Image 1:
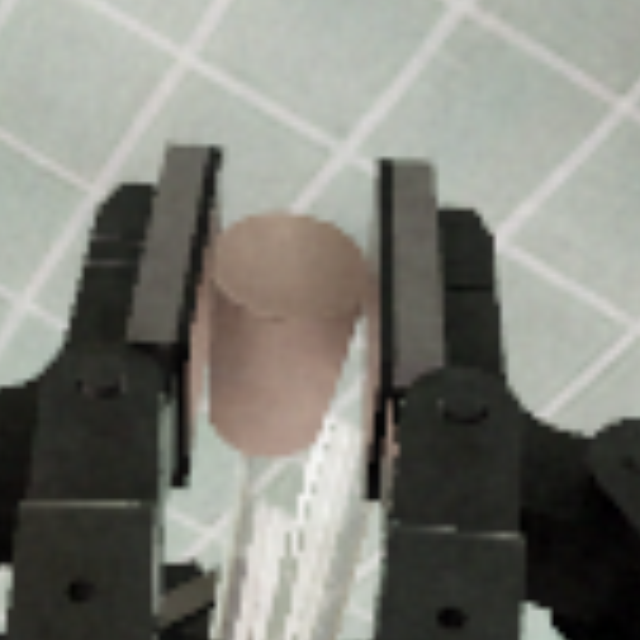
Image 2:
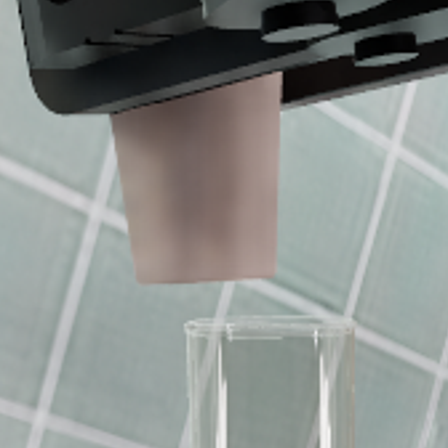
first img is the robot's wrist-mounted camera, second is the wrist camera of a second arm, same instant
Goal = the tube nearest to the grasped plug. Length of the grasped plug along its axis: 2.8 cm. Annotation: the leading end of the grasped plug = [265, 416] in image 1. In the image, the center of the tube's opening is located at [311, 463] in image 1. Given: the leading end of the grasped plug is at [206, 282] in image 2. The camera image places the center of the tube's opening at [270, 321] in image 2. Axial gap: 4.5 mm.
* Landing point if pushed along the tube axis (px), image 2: [207, 323]
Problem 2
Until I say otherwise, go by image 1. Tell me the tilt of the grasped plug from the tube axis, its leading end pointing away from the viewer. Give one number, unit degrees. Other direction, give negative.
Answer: -3
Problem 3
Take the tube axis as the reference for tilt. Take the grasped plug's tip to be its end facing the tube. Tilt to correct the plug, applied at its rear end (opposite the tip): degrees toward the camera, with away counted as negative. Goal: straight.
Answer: 3°
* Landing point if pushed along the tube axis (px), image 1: [262, 437]
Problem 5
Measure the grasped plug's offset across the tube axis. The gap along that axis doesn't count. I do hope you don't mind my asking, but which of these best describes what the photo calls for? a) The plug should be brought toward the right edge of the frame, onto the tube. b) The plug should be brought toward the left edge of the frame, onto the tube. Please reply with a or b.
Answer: a
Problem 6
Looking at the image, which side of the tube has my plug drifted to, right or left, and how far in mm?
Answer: Left, 7.0 mm
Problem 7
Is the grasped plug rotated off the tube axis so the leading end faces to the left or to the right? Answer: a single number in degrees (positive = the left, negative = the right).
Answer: -1
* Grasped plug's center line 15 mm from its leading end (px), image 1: [278, 336]
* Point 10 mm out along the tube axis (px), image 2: [269, 229]
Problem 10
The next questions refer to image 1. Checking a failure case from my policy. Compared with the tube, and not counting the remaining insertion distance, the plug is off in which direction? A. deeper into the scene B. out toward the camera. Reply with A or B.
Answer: A
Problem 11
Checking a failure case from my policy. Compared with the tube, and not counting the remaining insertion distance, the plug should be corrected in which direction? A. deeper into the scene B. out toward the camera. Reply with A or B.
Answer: B
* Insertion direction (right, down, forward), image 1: [-0.15, 0.77, 0.62]
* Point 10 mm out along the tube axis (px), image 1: [321, 416]
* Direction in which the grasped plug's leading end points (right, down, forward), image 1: [-0.14, 0.80, 0.58]
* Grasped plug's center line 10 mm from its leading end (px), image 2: [200, 187]
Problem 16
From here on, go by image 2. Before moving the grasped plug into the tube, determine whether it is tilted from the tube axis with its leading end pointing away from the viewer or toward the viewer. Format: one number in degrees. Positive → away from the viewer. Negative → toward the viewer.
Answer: -2
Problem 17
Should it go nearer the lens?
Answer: No
